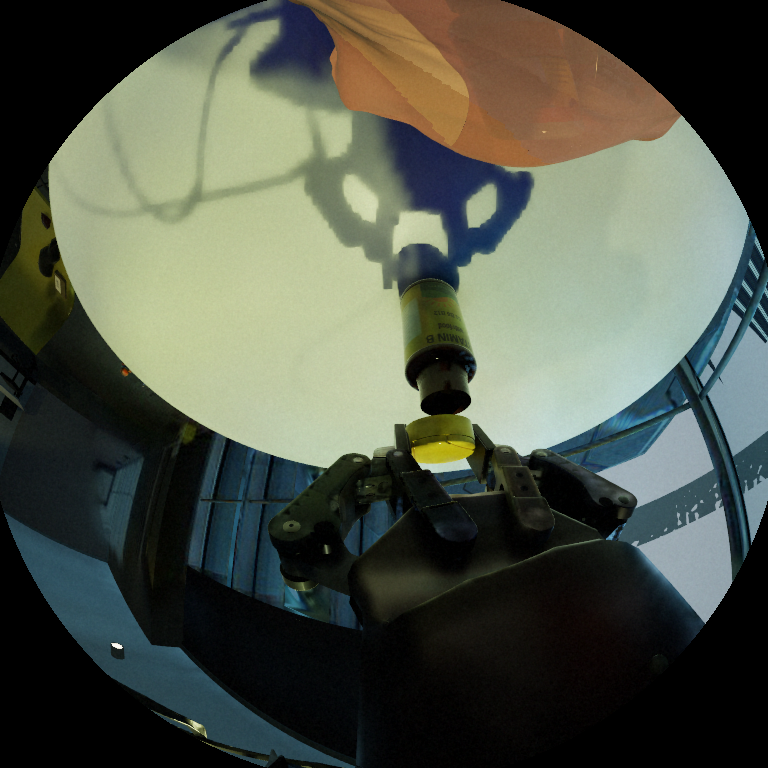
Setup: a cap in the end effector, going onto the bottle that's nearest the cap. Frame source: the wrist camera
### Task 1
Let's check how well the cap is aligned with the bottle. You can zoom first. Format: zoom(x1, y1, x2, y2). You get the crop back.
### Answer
zoom(360, 320, 500, 460)
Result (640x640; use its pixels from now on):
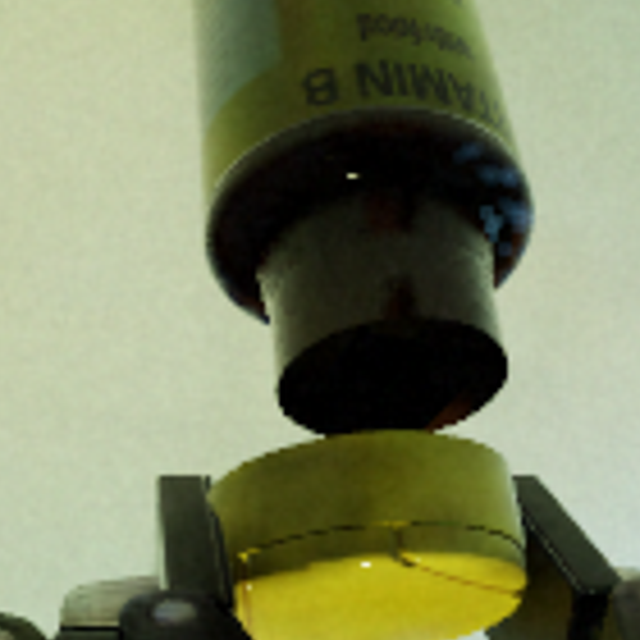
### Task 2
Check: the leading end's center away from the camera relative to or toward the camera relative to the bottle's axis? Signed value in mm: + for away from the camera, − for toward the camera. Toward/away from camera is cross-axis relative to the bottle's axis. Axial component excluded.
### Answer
-2
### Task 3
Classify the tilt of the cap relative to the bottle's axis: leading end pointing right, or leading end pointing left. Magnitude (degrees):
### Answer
Right, 1°
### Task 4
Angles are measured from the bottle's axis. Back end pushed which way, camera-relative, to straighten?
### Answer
Toward the camera.
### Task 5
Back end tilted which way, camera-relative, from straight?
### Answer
Away from the camera.
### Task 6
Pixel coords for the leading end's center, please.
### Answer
(359, 494)
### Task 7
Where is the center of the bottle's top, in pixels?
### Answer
(392, 384)
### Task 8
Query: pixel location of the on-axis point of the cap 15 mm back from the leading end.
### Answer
(369, 606)
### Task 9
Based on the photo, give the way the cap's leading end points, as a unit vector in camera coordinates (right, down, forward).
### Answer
[-0.01, -0.86, 0.51]
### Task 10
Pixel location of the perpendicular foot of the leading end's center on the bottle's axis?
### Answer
(407, 494)
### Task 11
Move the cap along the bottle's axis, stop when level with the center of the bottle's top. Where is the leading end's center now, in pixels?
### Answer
(346, 384)
